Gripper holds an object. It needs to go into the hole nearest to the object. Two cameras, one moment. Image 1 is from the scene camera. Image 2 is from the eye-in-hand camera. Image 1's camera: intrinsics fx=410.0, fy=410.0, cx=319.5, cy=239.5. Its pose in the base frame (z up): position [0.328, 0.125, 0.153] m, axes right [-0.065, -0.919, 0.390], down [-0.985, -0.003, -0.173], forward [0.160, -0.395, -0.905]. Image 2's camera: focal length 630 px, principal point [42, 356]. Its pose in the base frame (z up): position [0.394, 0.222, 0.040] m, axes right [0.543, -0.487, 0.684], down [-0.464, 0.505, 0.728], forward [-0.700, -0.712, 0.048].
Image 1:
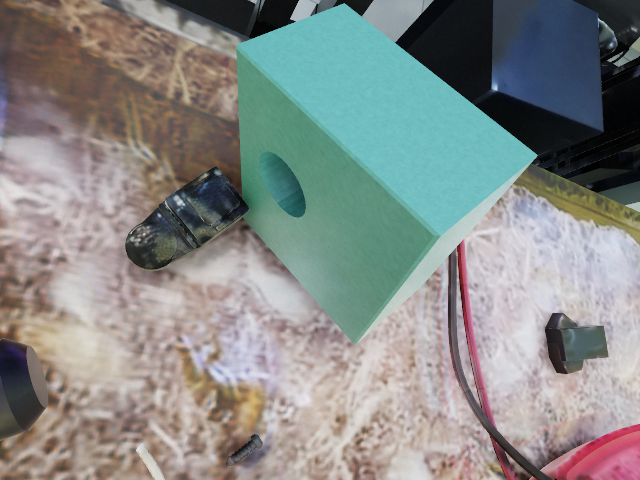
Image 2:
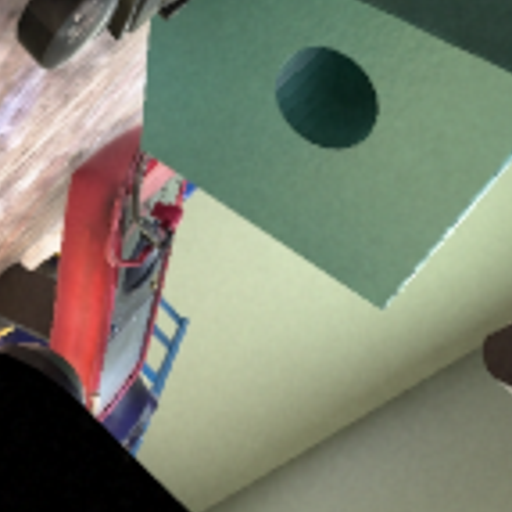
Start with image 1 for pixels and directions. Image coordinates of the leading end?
[37, 376]

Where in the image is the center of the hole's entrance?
[281, 185]

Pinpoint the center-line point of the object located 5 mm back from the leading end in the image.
[9, 386]

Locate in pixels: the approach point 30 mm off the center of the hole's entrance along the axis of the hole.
[188, 240]

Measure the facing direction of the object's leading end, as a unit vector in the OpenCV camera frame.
[0.85, -0.26, 0.45]

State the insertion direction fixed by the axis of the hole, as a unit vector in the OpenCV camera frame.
[0.74, -0.52, 0.42]

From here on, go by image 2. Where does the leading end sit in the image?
[52, 373]

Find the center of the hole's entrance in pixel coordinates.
[323, 100]

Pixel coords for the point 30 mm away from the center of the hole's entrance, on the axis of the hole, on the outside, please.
[221, 201]

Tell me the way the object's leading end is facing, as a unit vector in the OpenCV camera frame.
[0.59, -0.64, 0.49]

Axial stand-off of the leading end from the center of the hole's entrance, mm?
71 mm

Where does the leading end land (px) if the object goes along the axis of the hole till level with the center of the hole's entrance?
[302, 128]

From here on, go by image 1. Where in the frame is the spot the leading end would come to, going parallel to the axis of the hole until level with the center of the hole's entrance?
[299, 209]

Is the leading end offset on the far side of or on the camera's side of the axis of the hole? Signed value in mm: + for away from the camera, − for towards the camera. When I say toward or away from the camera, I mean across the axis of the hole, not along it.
-2

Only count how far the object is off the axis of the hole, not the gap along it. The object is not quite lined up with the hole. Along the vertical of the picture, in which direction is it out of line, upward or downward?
Downward

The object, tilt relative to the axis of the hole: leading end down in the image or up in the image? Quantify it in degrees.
16° down

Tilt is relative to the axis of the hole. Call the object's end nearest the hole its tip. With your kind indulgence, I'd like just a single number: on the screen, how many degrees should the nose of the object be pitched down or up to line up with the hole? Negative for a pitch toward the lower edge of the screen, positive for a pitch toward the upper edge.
+16°
